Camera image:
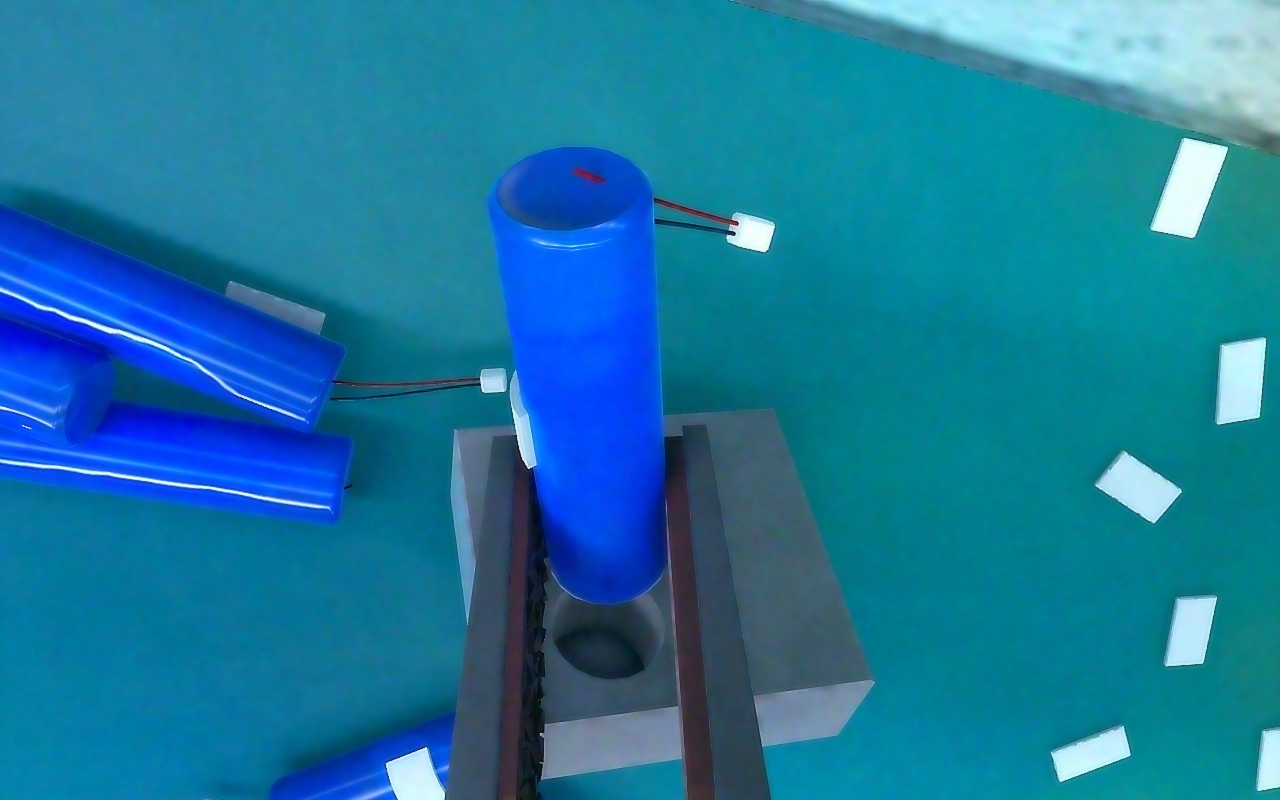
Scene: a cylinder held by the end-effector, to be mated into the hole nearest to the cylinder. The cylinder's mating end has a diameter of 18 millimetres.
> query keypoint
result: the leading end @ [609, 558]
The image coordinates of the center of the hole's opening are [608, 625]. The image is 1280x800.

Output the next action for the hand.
Swing the cylinder's tail end 12.4° right, pivoting on its leading end. Move the cylinder 2.6 mm right and 1.0 mm toward the camera. Then guide it straight in.
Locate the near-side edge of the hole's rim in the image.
[594, 677]
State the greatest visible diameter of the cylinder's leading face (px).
120 px
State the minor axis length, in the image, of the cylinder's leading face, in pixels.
96 px
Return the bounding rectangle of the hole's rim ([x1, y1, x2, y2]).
[550, 575, 664, 679]
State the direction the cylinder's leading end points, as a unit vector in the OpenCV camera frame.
[0.04, 0.70, 0.71]
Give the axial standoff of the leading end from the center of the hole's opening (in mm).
17.7 mm
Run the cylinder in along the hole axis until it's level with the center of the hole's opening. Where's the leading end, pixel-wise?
[594, 616]
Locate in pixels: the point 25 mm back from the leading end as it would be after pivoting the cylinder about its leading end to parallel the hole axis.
[635, 458]
